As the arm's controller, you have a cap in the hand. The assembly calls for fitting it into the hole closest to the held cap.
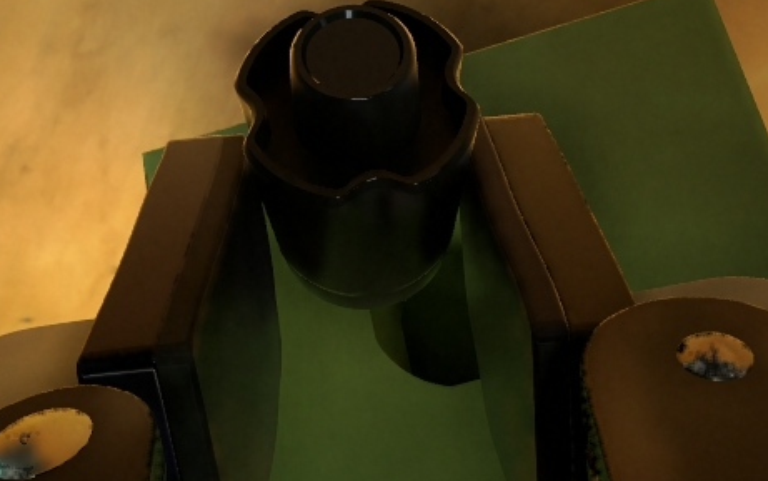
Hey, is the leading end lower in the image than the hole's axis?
No

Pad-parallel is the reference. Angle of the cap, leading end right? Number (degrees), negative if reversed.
-1

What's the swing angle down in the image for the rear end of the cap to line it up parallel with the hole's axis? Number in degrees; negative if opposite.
+8

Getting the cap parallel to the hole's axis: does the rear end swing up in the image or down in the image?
Down

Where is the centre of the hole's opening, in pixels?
(460, 285)

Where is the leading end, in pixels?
(364, 234)

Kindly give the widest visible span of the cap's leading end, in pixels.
167 px

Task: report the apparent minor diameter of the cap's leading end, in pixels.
148 px

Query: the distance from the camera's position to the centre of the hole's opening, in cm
11.2 cm

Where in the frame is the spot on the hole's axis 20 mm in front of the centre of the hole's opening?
(419, 220)

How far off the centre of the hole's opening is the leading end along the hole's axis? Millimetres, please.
13 mm

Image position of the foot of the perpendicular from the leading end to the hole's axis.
(434, 244)

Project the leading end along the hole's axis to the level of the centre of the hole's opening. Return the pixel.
(397, 275)

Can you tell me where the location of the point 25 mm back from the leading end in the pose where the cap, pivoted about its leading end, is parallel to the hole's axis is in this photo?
(276, 124)
